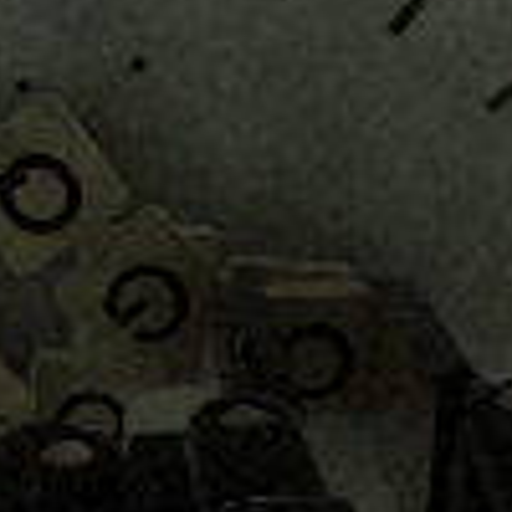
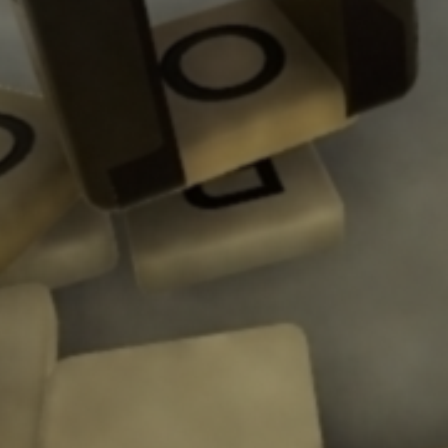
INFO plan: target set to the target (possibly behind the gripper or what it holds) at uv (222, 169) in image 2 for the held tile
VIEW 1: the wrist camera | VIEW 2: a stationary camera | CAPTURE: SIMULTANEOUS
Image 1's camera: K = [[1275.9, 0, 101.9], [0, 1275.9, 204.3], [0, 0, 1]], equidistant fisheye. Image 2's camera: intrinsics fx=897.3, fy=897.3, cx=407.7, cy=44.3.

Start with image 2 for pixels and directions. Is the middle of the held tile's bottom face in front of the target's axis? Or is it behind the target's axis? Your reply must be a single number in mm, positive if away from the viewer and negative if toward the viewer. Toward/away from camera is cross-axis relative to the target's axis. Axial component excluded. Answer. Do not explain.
1

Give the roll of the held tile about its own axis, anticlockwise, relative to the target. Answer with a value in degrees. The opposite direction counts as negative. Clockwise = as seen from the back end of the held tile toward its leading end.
8

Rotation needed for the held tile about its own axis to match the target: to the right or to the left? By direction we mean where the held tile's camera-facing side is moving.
Left

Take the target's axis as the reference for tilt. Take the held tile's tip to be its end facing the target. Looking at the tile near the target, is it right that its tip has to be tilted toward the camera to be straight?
Yes

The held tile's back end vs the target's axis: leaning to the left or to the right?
Left

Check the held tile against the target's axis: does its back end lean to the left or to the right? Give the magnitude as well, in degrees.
4° left
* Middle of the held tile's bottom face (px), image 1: [306, 344]
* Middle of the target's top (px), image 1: [285, 331]
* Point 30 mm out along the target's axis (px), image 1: [342, 424]
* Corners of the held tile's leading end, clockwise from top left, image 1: [240, 284], [377, 279], [368, 401], [237, 407]
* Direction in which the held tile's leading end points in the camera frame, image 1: [-0.02, -0.33, 0.94]
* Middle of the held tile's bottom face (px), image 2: [227, 101]
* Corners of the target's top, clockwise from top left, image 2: [107, 133], [292, 96], [349, 208], [132, 262]
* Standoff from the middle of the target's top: 7 mm
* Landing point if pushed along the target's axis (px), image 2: [233, 160]
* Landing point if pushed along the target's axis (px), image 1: [294, 325]
